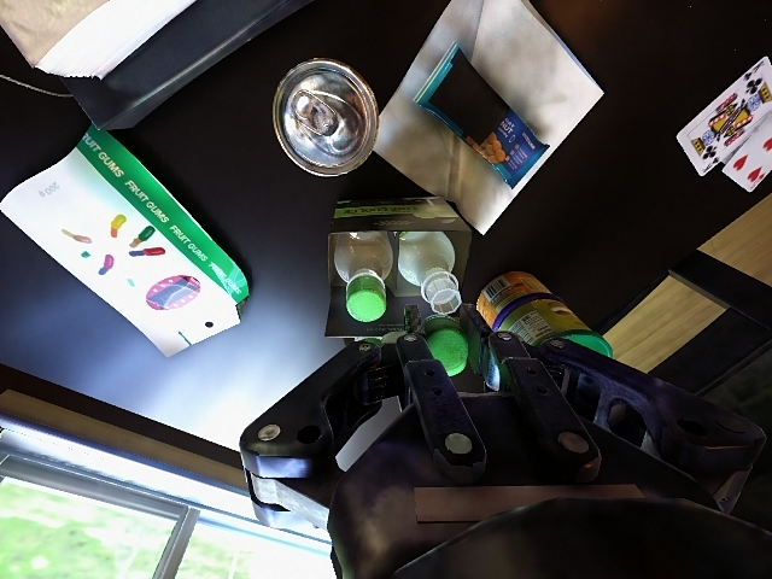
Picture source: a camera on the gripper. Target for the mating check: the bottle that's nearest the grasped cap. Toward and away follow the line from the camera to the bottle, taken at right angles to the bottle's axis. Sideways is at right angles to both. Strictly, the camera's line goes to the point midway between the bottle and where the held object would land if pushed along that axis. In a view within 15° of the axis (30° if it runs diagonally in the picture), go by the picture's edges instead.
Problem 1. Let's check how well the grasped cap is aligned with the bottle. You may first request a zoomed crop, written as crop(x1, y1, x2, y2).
crop(350, 250, 480, 380)
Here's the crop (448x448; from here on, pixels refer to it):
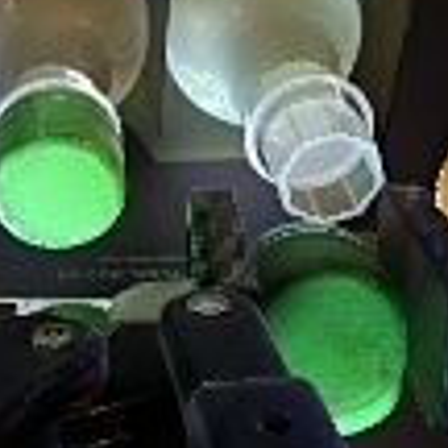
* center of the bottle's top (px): (330, 179)
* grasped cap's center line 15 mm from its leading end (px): (323, 337)
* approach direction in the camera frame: [-0.08, -0.49, 0.87]
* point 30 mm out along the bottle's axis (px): (375, 275)
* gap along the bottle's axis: 36.7 mm
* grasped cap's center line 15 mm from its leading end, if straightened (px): (328, 363)
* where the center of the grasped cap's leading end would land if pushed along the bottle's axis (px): (261, 177)
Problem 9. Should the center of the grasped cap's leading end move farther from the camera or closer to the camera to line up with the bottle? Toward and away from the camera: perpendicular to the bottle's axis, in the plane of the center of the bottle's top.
farther
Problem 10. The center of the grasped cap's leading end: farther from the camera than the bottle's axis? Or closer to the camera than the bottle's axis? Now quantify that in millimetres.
closer, 6.3 mm
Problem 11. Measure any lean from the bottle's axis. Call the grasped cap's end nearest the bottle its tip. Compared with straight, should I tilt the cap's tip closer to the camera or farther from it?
Closer to the camera.
